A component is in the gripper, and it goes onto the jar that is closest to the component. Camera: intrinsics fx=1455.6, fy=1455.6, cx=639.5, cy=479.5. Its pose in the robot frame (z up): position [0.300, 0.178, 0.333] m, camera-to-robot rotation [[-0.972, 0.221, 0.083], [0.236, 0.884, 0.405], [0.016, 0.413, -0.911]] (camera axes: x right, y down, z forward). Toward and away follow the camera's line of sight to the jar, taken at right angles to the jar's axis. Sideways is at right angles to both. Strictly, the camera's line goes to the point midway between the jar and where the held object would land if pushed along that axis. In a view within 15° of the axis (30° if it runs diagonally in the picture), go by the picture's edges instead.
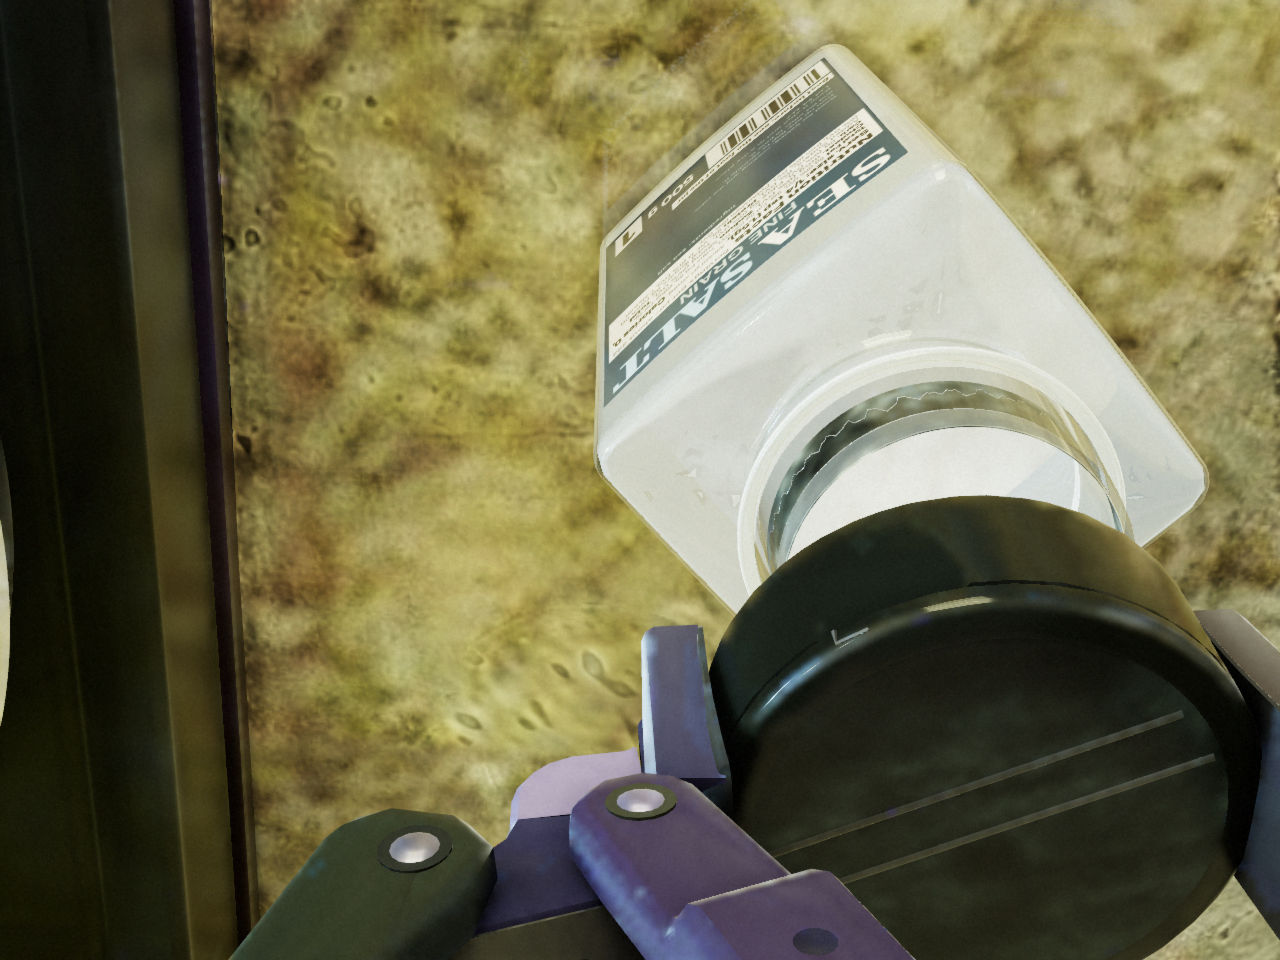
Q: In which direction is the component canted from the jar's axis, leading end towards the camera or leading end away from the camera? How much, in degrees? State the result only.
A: 5° towards
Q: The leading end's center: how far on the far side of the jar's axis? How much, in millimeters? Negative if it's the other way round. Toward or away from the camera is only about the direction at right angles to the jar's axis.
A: -7.3
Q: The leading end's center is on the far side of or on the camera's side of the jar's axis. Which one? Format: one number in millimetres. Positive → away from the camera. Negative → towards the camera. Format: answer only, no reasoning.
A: -7.3
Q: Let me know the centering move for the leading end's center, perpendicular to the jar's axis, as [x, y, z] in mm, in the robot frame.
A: [-7.2, 6.1, 0.0]
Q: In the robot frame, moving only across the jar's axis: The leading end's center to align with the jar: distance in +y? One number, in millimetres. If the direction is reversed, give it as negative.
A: 6.1
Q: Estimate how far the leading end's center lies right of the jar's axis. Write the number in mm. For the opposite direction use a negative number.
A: -6.0
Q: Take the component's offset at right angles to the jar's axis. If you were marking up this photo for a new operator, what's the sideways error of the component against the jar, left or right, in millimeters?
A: Left, 6.0 mm
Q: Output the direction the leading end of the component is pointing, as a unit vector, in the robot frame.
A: [-0.03, -0.09, -1.00]
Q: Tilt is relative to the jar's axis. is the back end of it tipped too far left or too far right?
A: left
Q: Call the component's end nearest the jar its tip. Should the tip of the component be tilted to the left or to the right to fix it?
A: The tip should be tilted to the left.
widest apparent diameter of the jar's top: 369 px
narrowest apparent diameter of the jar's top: 312 px
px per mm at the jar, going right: 7.6
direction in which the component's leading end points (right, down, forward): [-0.01, -0.50, 0.87]
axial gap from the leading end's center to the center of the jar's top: 35.4 mm
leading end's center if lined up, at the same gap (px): [1022, 736]
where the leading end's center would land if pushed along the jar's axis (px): [894, 557]
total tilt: 6°
